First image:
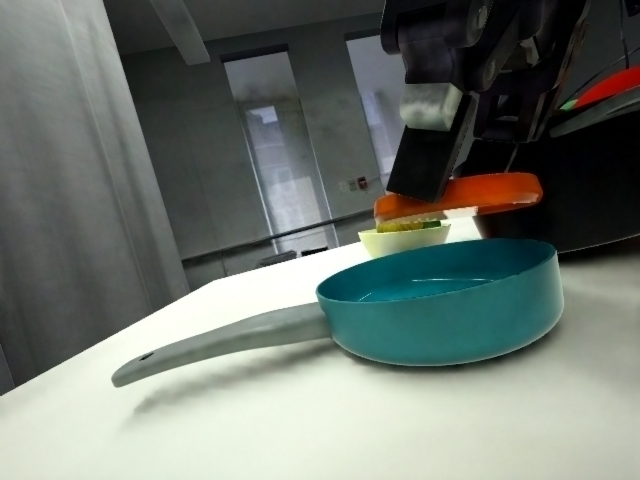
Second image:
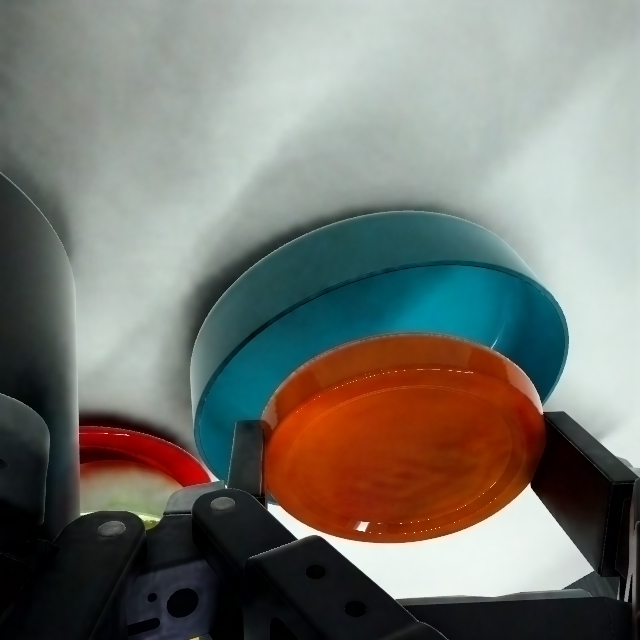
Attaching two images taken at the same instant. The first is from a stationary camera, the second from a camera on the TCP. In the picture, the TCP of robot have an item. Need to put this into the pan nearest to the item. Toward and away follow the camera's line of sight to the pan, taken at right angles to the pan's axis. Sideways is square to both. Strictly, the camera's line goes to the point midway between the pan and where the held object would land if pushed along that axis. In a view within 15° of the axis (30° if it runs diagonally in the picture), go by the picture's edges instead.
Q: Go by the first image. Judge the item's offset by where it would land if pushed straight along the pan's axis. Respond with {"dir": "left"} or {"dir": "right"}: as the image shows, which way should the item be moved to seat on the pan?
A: {"dir": "left"}
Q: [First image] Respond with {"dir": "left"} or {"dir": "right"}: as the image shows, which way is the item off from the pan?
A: {"dir": "right"}
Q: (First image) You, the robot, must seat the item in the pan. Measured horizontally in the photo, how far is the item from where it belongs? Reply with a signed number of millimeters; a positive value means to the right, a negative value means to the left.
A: +20.2 mm
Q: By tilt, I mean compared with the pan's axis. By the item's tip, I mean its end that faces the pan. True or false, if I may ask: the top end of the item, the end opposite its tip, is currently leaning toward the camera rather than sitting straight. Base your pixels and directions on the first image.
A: False
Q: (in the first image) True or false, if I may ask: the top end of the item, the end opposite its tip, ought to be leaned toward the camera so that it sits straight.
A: True
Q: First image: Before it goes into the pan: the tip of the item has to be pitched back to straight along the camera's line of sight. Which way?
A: Away from the lens
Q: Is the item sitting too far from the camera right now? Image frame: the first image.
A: No
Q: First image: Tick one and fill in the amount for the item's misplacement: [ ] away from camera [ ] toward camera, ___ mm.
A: Toward camera, 1.7 mm
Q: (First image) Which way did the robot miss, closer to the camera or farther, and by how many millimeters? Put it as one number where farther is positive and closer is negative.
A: -1.7 mm
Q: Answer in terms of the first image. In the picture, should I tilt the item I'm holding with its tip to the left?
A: No
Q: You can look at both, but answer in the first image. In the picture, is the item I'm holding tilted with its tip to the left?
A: Yes
